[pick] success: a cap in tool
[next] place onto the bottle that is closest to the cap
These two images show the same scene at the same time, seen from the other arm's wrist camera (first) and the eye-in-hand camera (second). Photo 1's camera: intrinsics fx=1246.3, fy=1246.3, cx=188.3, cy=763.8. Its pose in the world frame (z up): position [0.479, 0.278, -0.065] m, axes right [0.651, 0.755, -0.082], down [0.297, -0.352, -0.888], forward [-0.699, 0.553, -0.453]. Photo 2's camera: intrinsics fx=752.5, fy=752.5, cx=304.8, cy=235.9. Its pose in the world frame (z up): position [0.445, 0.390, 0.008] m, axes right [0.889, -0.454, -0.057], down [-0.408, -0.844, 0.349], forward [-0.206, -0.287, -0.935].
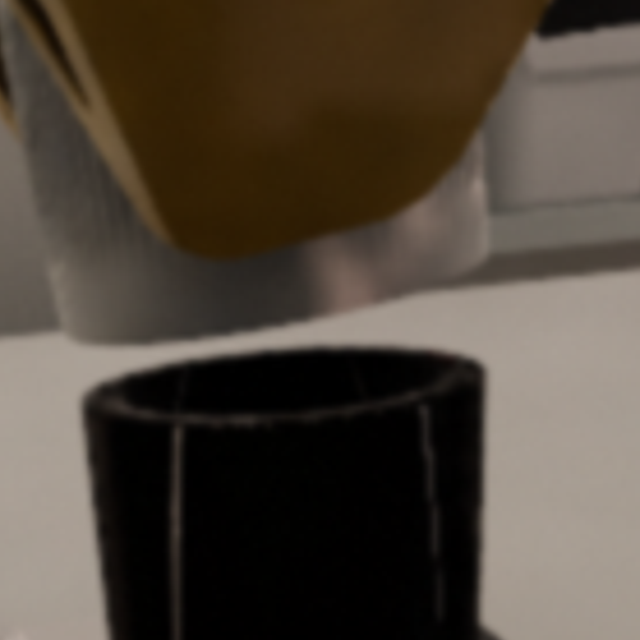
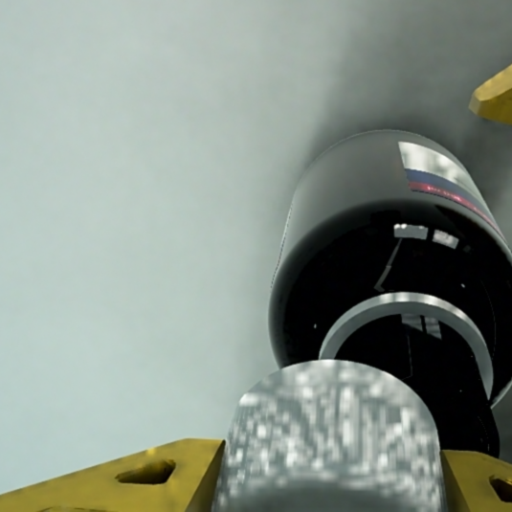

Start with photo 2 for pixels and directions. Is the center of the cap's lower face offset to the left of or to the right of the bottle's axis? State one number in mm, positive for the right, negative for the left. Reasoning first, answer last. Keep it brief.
Leading end at (332, 444), bottle at (413, 449)
Gap along the axis ≈ 3.6 mm
Pushed straight on, it lands at (332, 428)
Its miss has a component of 79.2 px to the left
Scale that way ≈ 7.4 px/mm
Offset = 79.2 / 7.4 = 10.7 mm
Final answer: -10.7

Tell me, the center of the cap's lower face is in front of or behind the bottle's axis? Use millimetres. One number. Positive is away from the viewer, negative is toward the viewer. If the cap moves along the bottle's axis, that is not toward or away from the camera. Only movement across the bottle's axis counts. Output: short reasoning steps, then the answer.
Photo 2: leading end at (332, 444), bottle at (413, 449)
Photo 1: leading end at (271, 291), bottle at (280, 381)
Let g be the gap along the axis, d the offset away from photo 2's camera, and s the offset to the right in photo 2
s ≈ -10.7 mm
In photo 2 it looks -1.6 mm out along the axis: 0.59 g + 0.8 d + 0.07 s = -1.6
In photo 1 it looks 5.6 mm out along the axis: 0.98 g - 0.06 d - 0.17 s = 5.6
Solving: g = 3.6 mm, d = -3.7 mm
Final answer: -3.7

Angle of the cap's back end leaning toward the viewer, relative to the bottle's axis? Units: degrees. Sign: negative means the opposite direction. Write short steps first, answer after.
Leading end at (332, 444)
10 mm back along its center line: (330, 503)
If it were straight, that would be at (330, 496)
The difference has a component of 7.2 px away from the viewer
At about 6.89 px/mm, that's 7.2 / 6.89 = 1.0 mm
Its back end leans asin(1.0 / 10) = 6° that way, so its leading end points toward the viewer
Final answer: -6

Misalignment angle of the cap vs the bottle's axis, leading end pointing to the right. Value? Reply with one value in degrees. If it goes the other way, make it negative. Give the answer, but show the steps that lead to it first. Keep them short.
Leading end at (332, 444)
10 mm back along its center line: (330, 503)
If it were straight, that would be at (330, 496)
The difference has a component of 0.9 px to the left
At about 8.42 px/mm, that's 0.9 / 8.42 = 0.1 mm
Its back end leans asin(0.1 / 10) = 1° that way, so its leading end points to the right
Final answer: 1
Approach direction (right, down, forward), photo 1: [0.08, 0.89, 0.45]
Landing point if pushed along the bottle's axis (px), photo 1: (274, 350)

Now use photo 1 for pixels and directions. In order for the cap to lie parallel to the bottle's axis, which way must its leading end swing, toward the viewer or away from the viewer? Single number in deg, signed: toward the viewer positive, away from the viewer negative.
2

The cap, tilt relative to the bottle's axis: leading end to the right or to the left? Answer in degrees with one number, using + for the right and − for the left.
6

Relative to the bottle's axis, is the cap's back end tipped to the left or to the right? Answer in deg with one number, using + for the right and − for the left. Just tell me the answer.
-6

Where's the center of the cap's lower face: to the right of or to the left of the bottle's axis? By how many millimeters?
0.3 mm left
